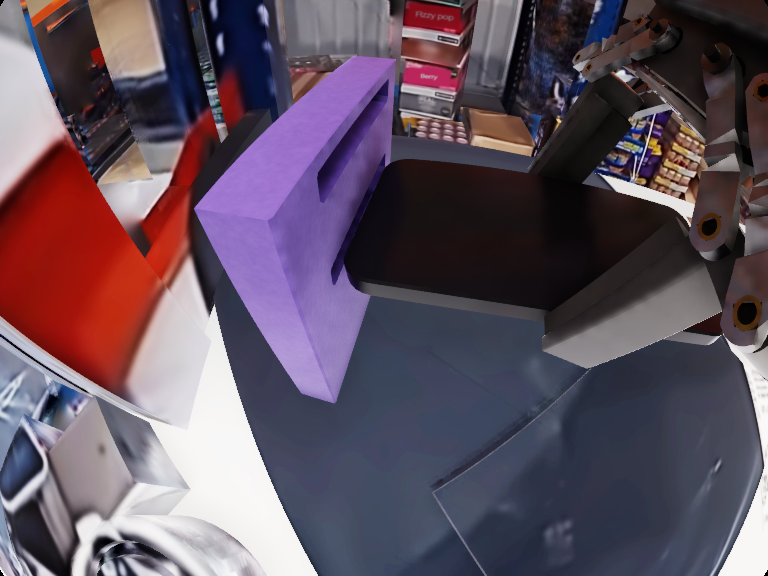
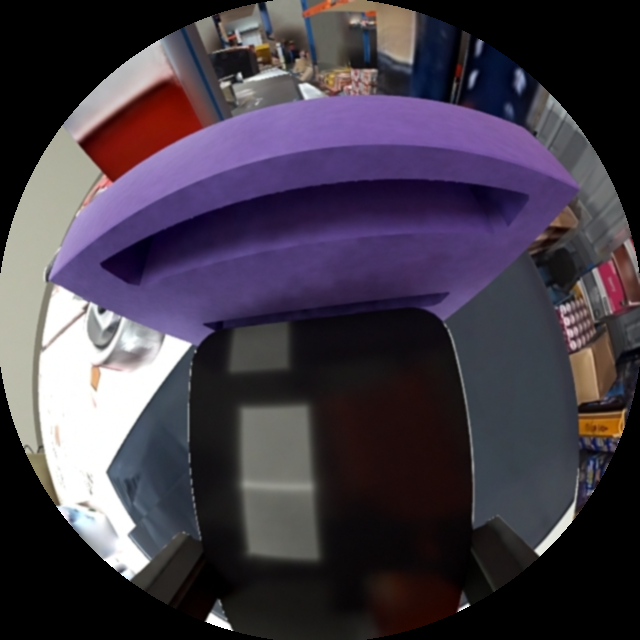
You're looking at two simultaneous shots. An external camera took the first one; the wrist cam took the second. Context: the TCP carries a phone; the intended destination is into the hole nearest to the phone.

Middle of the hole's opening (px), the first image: (363, 208)
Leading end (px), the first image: (367, 212)
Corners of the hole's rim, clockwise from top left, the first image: (385, 151), (384, 170), (333, 289), (330, 270)
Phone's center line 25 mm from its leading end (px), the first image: (426, 218)
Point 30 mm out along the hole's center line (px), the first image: (431, 222)
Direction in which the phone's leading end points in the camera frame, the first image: [-0.96, -0.15, 0.22]
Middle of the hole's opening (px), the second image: (323, 313)
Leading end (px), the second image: (313, 322)
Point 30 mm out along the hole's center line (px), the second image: (334, 415)
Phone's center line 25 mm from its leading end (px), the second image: (320, 409)
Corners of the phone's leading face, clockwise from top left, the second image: (210, 327), (423, 302), (415, 316), (224, 338)
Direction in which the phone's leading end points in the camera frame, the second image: [-0.07, -0.90, 0.42]
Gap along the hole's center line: 2.7 mm
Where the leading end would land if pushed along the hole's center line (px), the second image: (313, 313)
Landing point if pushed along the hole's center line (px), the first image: (361, 211)
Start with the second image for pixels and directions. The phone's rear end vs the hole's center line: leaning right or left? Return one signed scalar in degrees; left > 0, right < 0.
1
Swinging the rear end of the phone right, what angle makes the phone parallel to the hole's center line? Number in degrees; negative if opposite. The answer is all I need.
1
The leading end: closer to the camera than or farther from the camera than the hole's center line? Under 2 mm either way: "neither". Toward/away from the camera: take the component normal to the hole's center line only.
neither
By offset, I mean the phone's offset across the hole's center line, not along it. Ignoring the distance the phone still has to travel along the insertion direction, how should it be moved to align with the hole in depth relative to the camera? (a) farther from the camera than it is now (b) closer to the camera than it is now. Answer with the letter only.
a
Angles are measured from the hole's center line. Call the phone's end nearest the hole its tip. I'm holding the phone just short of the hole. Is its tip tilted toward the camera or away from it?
Away from the camera.
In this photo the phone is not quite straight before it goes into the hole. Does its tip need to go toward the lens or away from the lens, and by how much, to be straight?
Toward the lens, 7°
